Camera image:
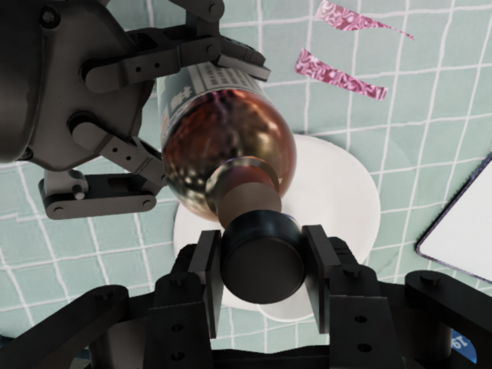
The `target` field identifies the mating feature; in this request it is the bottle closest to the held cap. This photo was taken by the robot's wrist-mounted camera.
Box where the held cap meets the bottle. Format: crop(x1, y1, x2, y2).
crop(190, 150, 330, 290)
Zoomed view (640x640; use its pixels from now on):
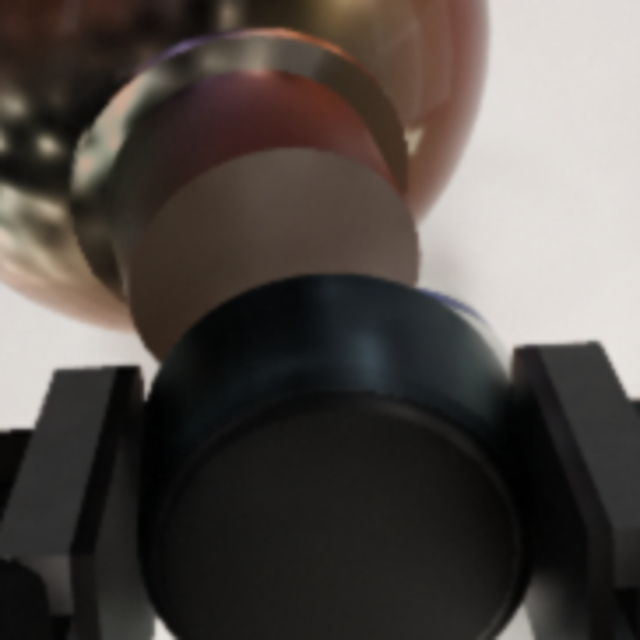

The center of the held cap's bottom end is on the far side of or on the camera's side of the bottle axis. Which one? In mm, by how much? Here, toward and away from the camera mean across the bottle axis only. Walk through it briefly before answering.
Leading end at (329,434), bottle at (276,278)
Gap along the axis ≈ 10.1 mm
Pushed straight on, it lands at (301,363)
Its miss has a component of 87.9 px away from the camera
Scale that way ≈ 9.47 px/mm
Offset = 87.9 / 9.47 = 9.3 mm
=> 9.3 mm to the far side

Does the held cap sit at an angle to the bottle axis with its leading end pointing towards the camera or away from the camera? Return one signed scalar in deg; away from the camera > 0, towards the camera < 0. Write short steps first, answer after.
Leading end at (329,434)
10 mm back along its center line: (335,507)
If it were straight, that would be at (359,513)
The difference has a component of 12.5 px towards the camera
At about 9.72 px/mm, that's 12.5 / 9.72 = 1.3 mm
Its back end leans asin(1.3 / 10) = 7° that way, so its leading end points away from the camera
=> 7

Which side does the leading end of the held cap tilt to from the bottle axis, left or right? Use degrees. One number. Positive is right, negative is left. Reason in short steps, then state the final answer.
Leading end at (329,434)
10 mm back along its center line: (335,507)
If it were straight, that would be at (359,513)
The difference has a component of 20.4 px left
At about 12.96 px/mm, that's 20.4 / 12.96 = 1.6 mm
Its back end leans asin(1.6 / 10) = 9° that way, so its leading end points right
=> 9
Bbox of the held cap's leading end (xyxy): [141, 270, 515, 585]
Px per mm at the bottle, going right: 12.0
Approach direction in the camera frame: [-0.20, -0.49, 0.85]
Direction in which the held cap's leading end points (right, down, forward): [-0.01, -0.43, 0.90]
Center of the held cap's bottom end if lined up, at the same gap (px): (302,348)
